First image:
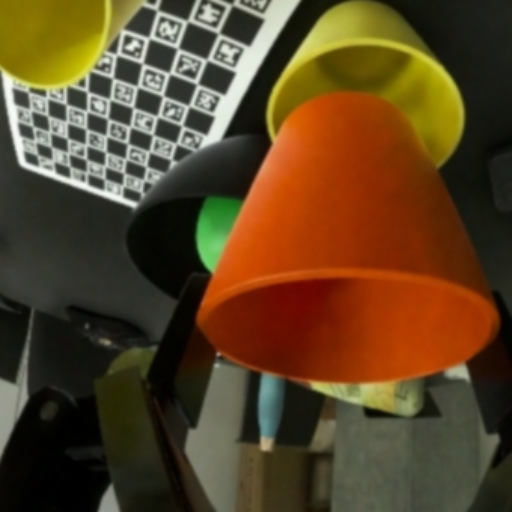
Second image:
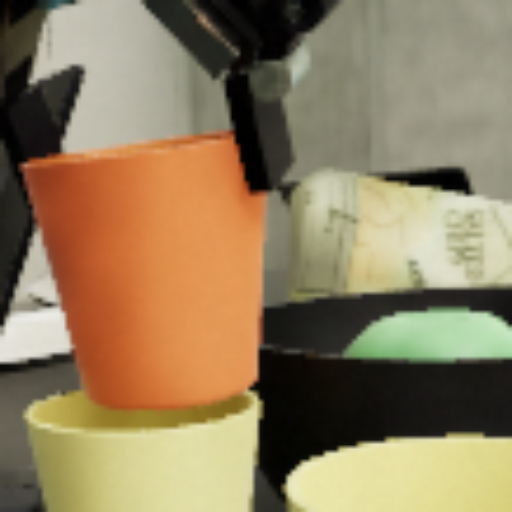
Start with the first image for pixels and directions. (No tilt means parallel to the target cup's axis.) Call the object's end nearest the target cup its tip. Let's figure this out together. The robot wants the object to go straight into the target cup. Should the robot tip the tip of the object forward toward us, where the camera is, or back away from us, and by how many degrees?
Forward toward us, 5.1 degrees.
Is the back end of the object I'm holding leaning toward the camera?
Yes.
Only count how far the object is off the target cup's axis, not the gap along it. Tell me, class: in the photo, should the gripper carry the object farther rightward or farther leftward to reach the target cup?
It should carry it farther rightward.
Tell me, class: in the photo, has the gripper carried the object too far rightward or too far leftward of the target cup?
It has carried it too far leftward.
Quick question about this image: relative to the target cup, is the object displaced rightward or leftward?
It's displaced leftward.
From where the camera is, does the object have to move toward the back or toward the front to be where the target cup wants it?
front
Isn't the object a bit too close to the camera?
No
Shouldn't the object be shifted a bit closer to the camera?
Yes
